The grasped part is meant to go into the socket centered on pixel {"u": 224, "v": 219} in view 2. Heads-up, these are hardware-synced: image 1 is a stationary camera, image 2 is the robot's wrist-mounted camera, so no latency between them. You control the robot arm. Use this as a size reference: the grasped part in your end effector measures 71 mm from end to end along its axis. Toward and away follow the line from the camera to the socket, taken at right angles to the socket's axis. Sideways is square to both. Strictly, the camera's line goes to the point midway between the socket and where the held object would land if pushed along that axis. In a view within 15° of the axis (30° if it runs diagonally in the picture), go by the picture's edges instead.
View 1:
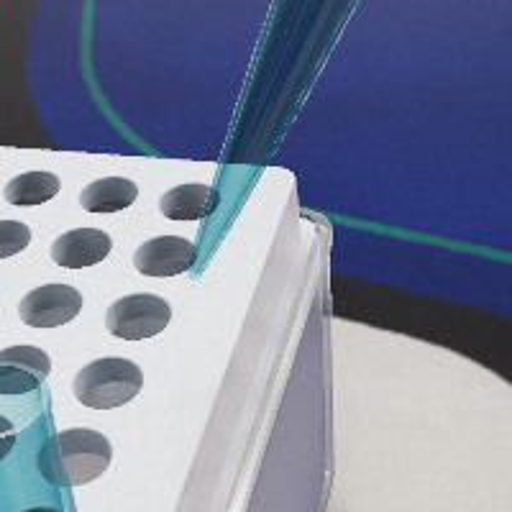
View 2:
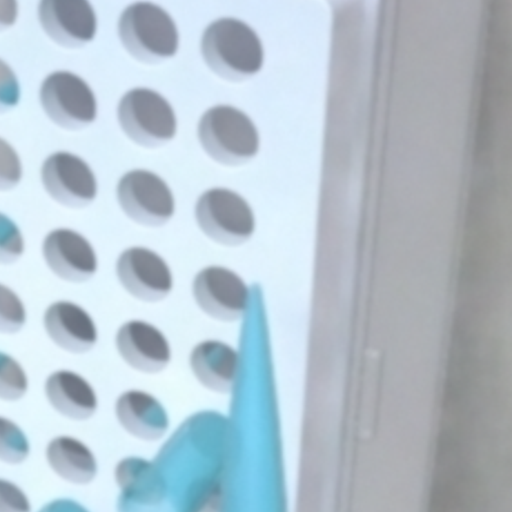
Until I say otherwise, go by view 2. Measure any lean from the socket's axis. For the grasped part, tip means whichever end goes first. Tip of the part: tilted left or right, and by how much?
Left by 21°
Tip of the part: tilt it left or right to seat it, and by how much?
Right by 21°
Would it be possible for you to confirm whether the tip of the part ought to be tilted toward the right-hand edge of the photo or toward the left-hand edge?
It ought to be tilted toward the right-hand edge.
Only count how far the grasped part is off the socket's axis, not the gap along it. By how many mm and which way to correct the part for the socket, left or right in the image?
8.1 mm left
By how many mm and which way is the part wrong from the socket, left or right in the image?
8.1 mm right
